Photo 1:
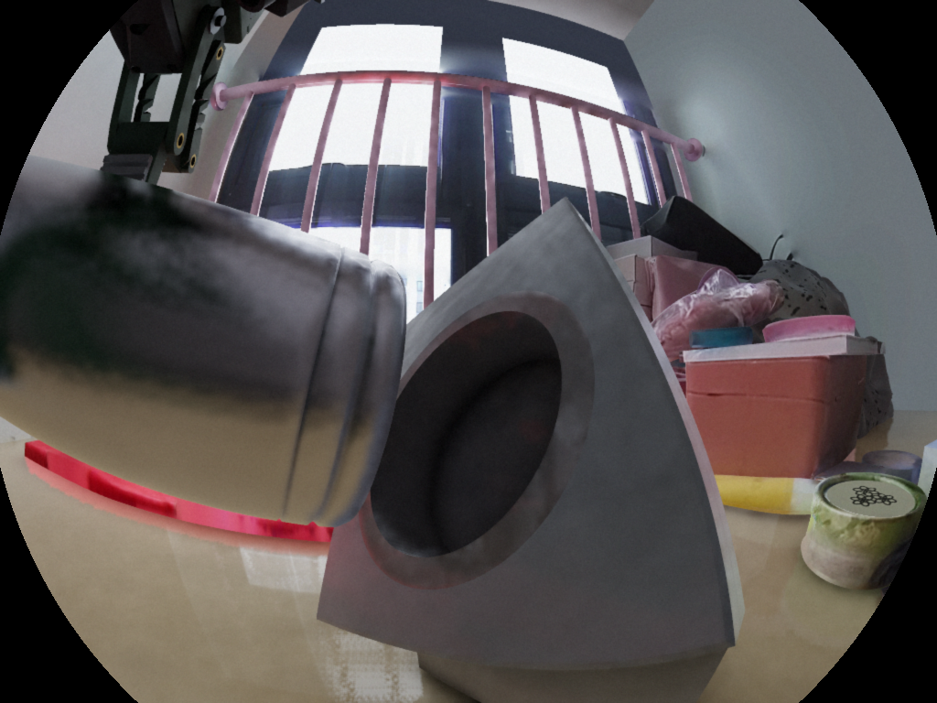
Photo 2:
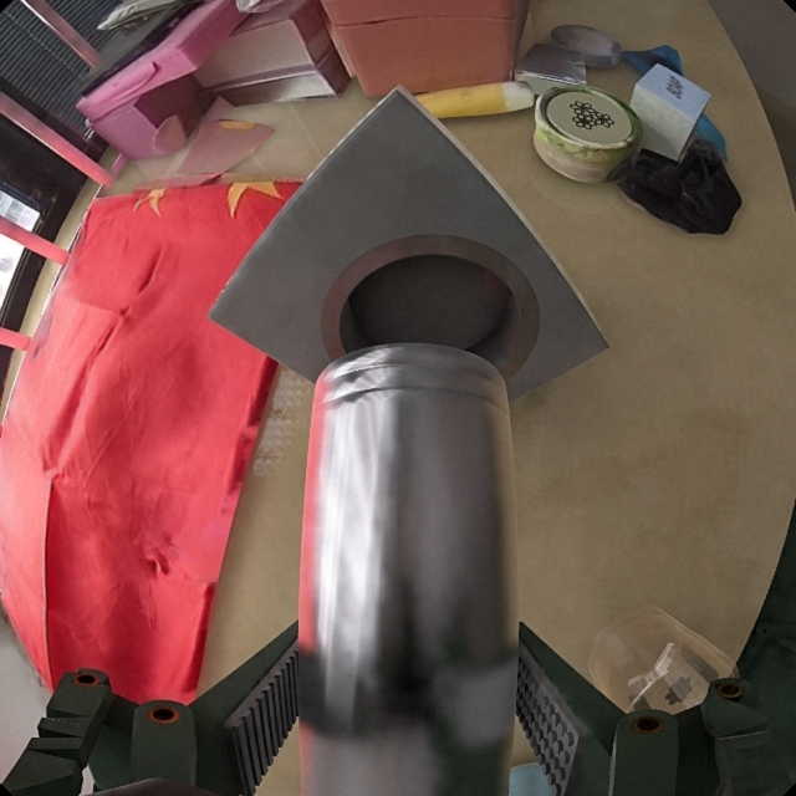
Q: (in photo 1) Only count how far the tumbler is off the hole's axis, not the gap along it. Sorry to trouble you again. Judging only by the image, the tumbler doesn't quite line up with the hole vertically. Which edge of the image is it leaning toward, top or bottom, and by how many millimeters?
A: Bottom, 5.1 mm
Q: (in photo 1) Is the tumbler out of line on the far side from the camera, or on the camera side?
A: On the far side from the camera, 8.0 mm.
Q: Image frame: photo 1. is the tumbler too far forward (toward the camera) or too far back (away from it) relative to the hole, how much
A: too far back, 8.0 mm
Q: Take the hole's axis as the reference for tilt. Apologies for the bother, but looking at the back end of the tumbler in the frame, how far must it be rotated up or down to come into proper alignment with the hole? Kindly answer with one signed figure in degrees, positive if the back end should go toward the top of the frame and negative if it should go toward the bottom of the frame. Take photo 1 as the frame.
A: +17°
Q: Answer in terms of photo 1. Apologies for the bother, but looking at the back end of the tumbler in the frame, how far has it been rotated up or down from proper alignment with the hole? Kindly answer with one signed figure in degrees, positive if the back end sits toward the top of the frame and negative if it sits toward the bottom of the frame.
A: -17°
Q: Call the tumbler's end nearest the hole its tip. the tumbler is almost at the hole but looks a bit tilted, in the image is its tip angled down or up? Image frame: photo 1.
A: its tip is angled up.
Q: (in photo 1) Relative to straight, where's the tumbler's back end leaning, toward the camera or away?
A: It's leaning away from the camera.
